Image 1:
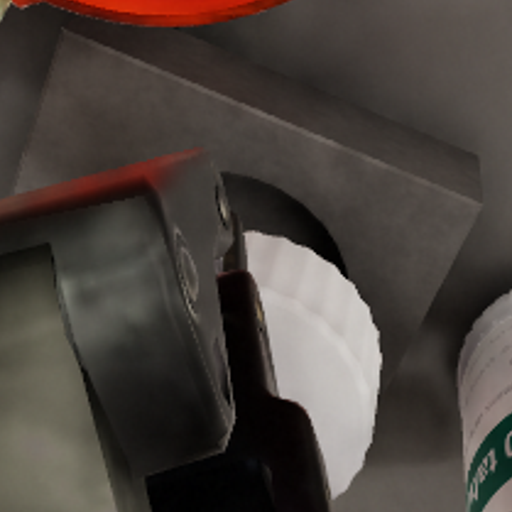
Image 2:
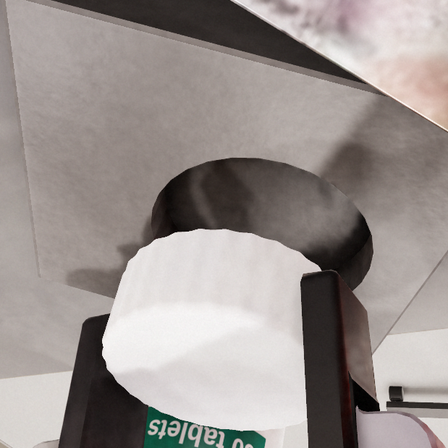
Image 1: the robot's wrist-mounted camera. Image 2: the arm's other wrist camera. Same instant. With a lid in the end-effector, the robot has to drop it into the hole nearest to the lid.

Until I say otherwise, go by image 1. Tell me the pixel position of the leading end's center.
[248, 351]

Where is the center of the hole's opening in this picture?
[221, 288]

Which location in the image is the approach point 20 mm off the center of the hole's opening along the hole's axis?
[198, 347]

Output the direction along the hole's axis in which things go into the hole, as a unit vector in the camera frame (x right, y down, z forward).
[0.13, -0.31, 0.94]

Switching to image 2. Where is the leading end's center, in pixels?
[229, 304]

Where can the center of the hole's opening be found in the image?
[257, 245]

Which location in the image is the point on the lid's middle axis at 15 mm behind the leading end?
[219, 360]

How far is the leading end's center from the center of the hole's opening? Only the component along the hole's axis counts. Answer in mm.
12.0 mm

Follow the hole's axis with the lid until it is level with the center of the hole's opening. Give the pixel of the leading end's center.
[239, 266]

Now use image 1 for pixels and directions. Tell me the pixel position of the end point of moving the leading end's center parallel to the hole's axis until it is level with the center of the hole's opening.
[258, 316]

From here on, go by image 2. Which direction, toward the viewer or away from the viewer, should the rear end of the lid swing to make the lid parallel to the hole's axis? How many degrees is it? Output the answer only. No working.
away, 0.5°

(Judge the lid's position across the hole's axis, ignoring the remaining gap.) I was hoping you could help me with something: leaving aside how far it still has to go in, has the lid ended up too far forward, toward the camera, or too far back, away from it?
back

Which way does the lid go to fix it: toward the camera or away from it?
Toward the camera, 9.1 mm.

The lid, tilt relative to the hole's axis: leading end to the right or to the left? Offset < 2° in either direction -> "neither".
left

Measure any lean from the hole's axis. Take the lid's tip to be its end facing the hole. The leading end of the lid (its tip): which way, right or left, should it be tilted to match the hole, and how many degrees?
Right, 3.3°

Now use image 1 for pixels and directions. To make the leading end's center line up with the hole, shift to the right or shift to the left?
left
